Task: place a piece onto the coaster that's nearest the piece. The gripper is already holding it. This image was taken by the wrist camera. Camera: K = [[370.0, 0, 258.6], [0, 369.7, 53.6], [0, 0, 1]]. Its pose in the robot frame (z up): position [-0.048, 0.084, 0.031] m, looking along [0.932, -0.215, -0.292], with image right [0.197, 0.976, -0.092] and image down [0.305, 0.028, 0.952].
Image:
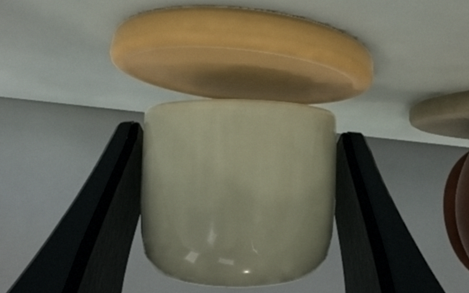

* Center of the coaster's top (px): (241, 79)
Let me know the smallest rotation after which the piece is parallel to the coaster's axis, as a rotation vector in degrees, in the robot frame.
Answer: [4, -1, 0]
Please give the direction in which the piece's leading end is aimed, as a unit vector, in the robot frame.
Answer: [-0.02, -0.06, -1.00]
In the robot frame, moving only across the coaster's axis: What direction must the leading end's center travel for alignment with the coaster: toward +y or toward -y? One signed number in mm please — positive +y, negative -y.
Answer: 0.2
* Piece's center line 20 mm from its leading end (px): (238, 185)
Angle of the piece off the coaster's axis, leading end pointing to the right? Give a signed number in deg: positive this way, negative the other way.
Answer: -4
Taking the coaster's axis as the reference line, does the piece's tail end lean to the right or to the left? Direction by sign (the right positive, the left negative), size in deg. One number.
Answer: 4
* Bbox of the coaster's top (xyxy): [110, 34, 372, 102]
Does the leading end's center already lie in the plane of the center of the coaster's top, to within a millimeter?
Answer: No
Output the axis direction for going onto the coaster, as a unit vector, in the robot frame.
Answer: [0.00, 0.00, -1.00]
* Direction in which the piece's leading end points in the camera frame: [0.03, -0.96, 0.29]
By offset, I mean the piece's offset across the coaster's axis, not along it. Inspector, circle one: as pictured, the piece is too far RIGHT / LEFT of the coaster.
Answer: Right
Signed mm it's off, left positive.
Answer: -1.1 mm
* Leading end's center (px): (241, 114)
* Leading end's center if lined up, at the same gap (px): (238, 111)
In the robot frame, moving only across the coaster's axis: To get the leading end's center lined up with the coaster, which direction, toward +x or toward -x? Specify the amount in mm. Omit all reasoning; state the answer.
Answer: 5.2 mm -x
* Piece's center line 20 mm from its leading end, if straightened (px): (234, 184)
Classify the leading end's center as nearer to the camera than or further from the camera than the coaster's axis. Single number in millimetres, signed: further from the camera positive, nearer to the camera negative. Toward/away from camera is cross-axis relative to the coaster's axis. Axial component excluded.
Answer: 5.1
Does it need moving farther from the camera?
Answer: No.
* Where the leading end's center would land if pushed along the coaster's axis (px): (245, 83)
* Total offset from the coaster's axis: 5.3 mm
